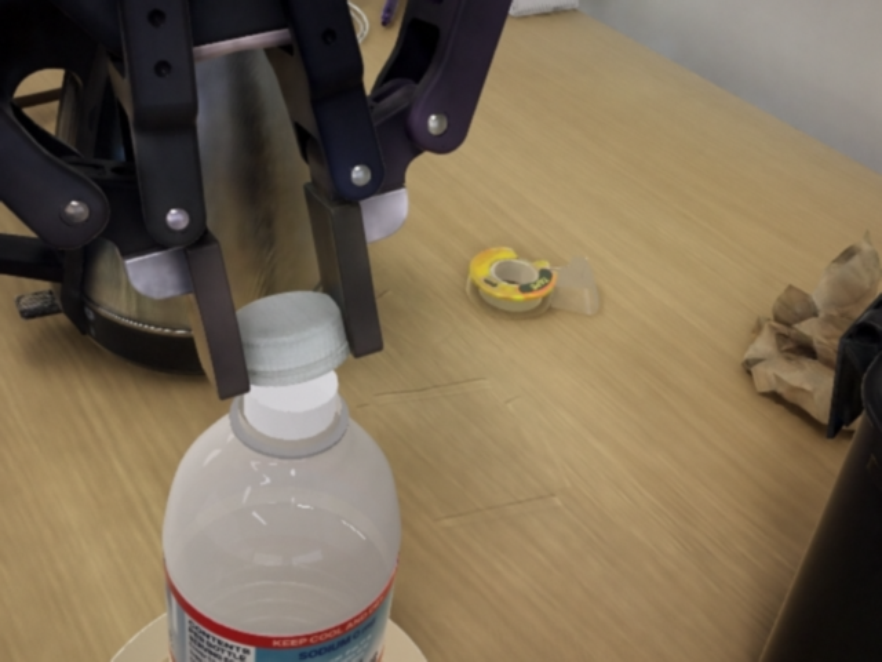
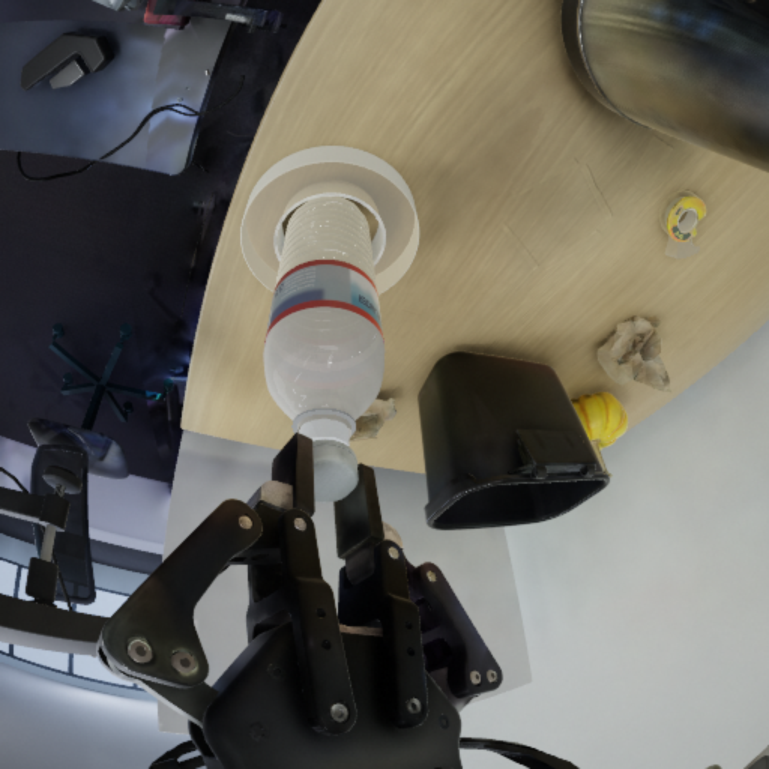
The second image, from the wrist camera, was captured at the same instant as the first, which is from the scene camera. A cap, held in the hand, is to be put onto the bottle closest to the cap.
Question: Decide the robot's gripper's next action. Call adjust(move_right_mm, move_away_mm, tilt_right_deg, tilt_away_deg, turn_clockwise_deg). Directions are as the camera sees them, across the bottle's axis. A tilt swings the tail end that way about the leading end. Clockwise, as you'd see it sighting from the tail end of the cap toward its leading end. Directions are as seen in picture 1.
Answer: adjust(0.1, -0.1, 14, -13, 0)
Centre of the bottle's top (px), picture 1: [291, 380]
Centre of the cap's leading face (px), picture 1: [292, 357]
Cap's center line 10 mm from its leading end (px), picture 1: [283, 319]
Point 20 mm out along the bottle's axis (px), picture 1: [294, 313]
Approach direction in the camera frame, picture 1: [-0.13, 0.79, 0.61]
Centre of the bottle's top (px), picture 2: [324, 449]
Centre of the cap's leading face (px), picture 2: [324, 463]
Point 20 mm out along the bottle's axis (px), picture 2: [324, 491]
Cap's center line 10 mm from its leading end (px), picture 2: [325, 480]
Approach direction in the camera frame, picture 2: [-0.09, -0.79, 0.61]
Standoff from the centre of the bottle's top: 7.0 mm
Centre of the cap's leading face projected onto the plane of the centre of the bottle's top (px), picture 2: [324, 449]
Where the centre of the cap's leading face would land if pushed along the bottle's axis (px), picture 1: [291, 380]
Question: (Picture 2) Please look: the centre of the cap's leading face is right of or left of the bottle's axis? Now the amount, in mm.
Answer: 0.0 mm
